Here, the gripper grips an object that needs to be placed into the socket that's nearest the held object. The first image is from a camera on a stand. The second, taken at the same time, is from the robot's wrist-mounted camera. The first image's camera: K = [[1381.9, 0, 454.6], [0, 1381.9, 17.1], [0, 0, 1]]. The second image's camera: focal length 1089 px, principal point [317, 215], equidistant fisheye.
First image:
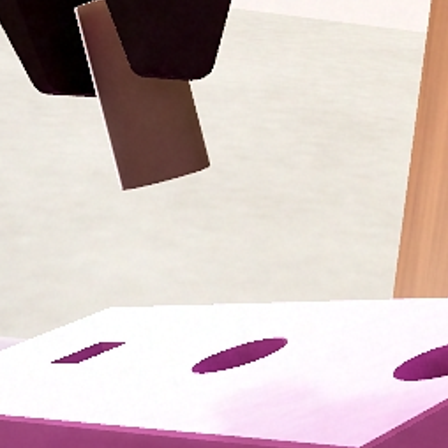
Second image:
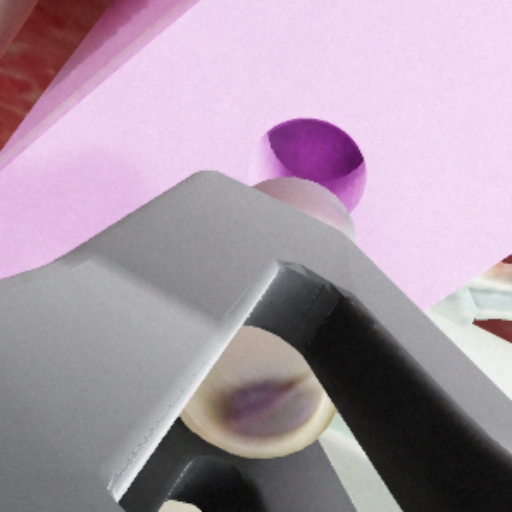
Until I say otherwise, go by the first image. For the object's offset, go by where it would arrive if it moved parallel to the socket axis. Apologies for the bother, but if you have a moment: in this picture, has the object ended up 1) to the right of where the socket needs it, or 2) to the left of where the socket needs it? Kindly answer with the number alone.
2
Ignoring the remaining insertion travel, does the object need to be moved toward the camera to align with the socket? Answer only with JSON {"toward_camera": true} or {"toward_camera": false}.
{"toward_camera": true}
